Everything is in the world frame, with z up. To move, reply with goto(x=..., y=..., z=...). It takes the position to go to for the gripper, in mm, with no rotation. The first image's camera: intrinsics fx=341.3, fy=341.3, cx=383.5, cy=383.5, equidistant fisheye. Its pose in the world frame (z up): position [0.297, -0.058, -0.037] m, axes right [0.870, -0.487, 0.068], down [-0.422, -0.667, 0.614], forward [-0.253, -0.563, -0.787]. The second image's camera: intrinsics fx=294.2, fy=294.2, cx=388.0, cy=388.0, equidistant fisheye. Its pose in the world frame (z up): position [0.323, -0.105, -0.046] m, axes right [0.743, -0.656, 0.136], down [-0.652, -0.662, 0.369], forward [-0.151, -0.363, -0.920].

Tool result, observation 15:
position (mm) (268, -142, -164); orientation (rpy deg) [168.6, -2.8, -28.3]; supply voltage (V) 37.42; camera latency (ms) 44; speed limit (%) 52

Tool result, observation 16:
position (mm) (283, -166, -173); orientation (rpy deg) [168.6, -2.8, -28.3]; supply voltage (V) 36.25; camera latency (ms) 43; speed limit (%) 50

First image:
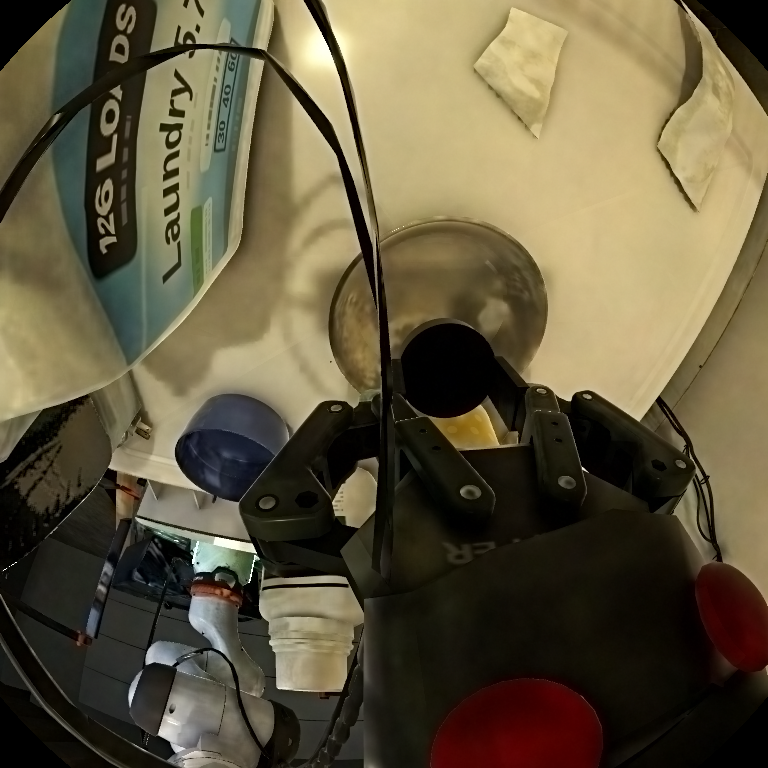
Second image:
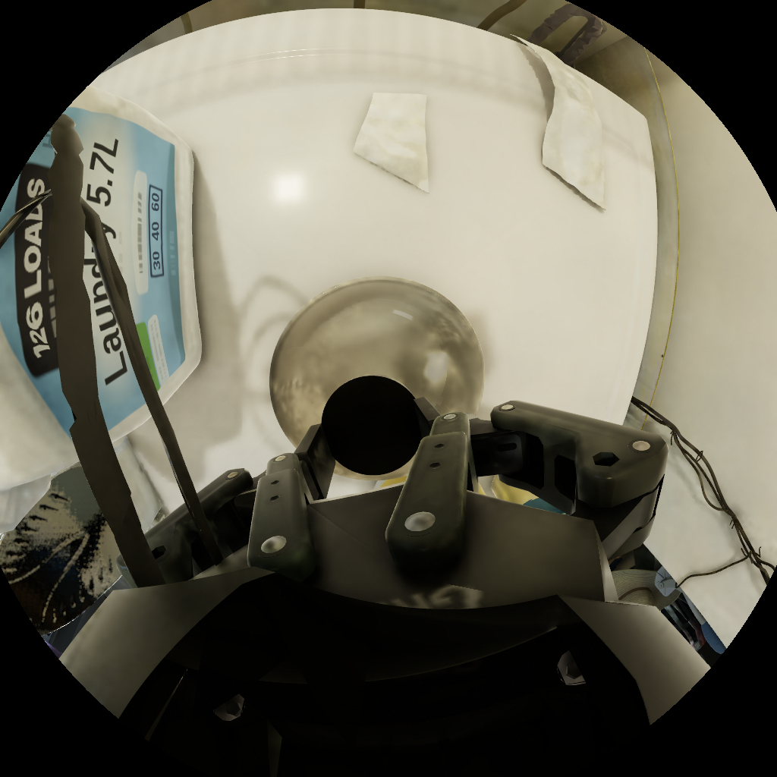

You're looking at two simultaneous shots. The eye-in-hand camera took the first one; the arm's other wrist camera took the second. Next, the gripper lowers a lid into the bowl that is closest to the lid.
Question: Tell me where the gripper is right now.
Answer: (283, -166, -173)
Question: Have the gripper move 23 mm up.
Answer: goto(x=283, y=-166, z=-150)
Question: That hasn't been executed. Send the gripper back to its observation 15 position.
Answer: goto(x=268, y=-142, z=-164)
